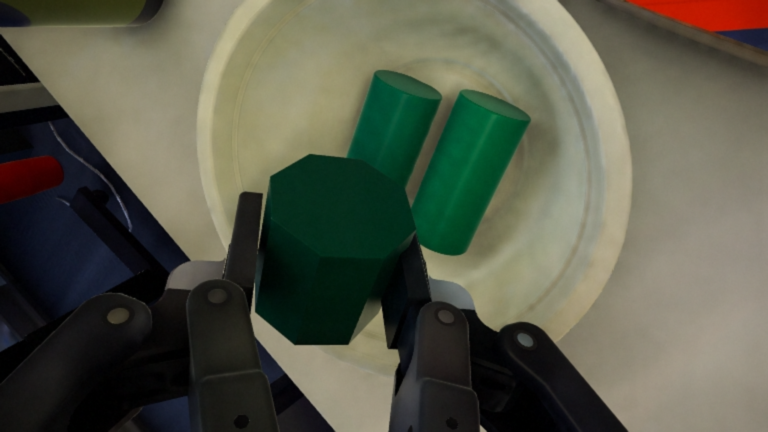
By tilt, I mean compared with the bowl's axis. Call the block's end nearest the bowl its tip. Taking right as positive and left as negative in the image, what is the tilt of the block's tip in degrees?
11.6°

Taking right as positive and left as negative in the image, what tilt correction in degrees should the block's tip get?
-11.6°

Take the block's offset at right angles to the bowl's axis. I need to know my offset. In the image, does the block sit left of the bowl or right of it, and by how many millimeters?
Right of it, 2.9 mm

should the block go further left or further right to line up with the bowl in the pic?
further left

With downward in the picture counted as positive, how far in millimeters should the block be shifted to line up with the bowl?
-5.6 mm

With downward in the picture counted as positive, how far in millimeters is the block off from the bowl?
+5.6 mm

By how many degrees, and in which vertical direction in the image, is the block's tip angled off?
10.7° up
